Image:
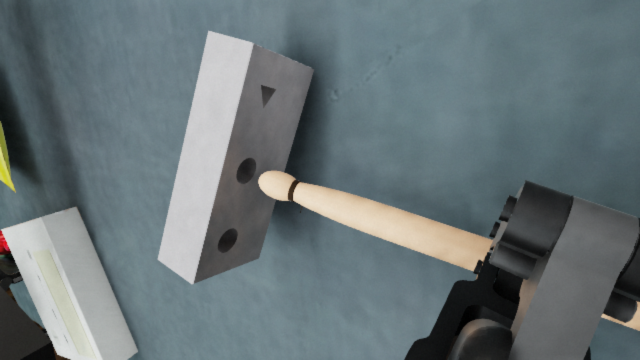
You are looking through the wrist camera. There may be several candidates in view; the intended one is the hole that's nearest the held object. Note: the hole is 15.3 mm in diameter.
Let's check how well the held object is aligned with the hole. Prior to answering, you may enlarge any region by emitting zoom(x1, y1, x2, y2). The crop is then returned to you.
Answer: zoom(210, 120, 360, 270)
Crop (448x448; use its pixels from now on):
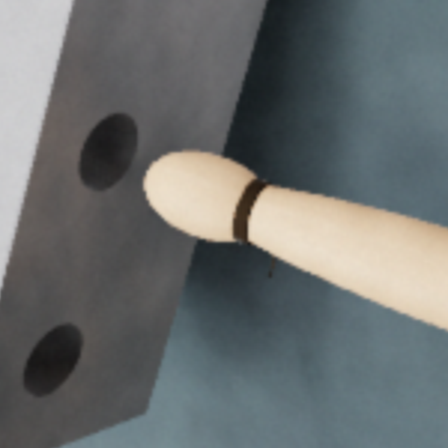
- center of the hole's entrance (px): (109,152)
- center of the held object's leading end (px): (148,175)
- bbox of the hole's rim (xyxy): [78, 112, 138, 191]
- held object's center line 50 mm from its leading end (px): (416,267)
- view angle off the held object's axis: 65°
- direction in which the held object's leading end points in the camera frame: [-0.91, -0.30, 0.28]
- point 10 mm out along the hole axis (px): (150,172)
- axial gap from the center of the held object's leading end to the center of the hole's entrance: 11.7 mm
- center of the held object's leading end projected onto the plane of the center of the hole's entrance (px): (99,151)
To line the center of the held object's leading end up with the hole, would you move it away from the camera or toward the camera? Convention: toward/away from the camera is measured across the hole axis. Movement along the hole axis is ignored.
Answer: away
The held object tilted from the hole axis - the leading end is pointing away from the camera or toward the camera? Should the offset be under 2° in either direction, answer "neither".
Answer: toward
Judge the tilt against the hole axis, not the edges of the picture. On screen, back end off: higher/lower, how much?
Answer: Higher, 6°
